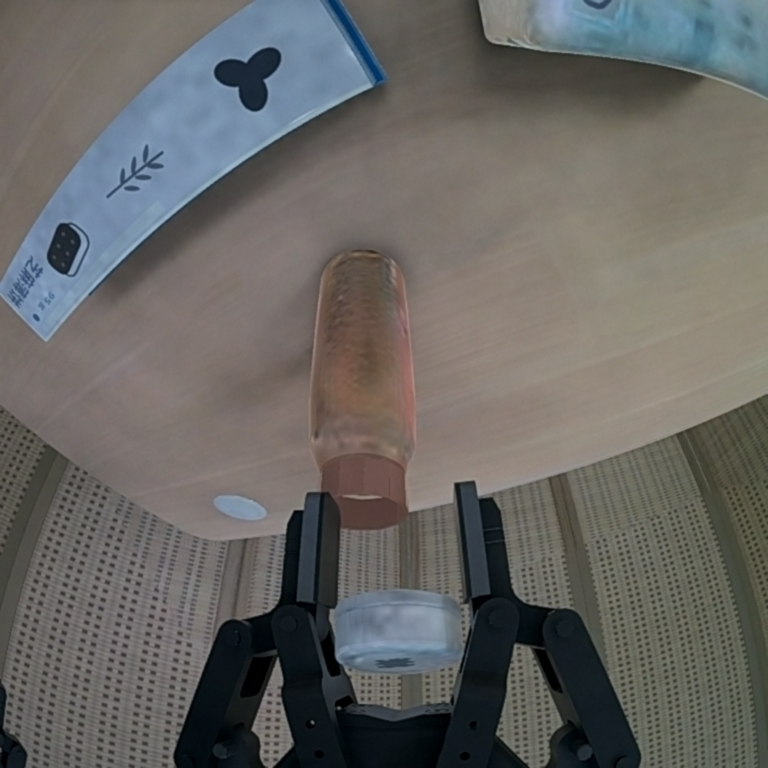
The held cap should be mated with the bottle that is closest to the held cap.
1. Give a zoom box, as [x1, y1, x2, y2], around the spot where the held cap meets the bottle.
[240, 460, 490, 710]
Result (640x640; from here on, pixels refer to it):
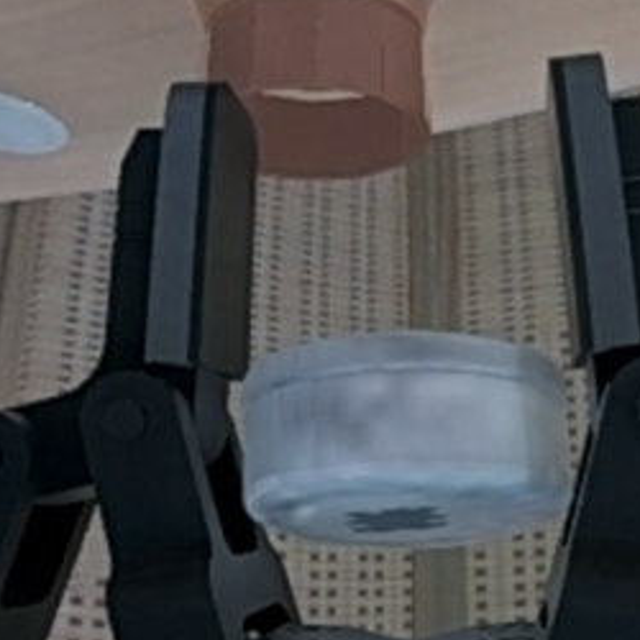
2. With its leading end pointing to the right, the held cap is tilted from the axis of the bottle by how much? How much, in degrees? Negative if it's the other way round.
0
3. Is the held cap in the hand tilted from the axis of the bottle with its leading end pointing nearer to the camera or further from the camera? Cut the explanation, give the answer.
further
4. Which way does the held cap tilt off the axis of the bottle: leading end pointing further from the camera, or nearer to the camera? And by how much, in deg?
11° further
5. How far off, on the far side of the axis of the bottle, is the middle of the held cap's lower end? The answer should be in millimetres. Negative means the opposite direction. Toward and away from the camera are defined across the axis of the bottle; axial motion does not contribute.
-2.6
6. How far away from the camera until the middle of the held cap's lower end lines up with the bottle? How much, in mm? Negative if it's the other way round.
2.6
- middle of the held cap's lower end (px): (403, 393)
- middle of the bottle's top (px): (312, 138)
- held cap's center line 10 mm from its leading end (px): (404, 464)
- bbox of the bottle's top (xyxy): [193, 84, 432, 182]
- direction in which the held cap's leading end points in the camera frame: [0.01, -0.58, 0.81]
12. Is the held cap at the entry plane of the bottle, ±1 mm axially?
no
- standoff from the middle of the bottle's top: 38.1 mm
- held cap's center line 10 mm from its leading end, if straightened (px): (404, 467)
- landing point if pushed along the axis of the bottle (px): (400, 132)
